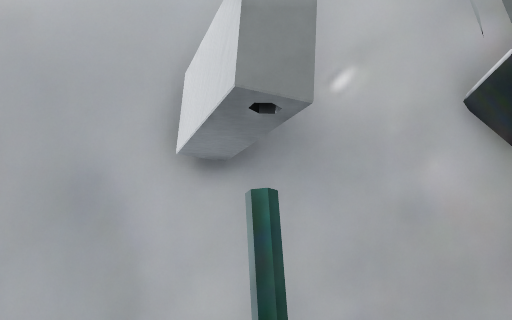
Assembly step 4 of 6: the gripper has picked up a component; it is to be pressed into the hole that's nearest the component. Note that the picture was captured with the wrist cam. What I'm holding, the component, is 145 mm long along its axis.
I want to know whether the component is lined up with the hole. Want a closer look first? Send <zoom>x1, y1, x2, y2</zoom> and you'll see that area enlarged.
<zoom>100, 10, 410, 320</zoom>
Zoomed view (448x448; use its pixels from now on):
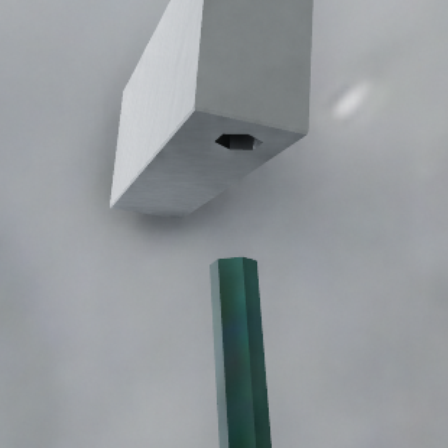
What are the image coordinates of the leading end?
[233, 262]
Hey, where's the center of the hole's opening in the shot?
[238, 142]
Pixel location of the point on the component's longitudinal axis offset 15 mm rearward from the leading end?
[239, 354]
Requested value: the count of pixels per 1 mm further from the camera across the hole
2.1
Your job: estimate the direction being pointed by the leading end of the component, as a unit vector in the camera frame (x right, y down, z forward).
[-0.06, -0.95, 0.31]
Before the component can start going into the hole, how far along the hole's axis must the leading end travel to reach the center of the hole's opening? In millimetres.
21.2 mm
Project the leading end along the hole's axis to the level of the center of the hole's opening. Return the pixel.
[240, 143]
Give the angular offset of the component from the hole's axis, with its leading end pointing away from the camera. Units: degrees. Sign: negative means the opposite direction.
4
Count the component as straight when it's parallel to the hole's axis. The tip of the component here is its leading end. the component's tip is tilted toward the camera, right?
no
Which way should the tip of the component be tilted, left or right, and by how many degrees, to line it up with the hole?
Right, 7 degrees
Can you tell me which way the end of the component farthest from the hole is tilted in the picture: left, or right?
Right
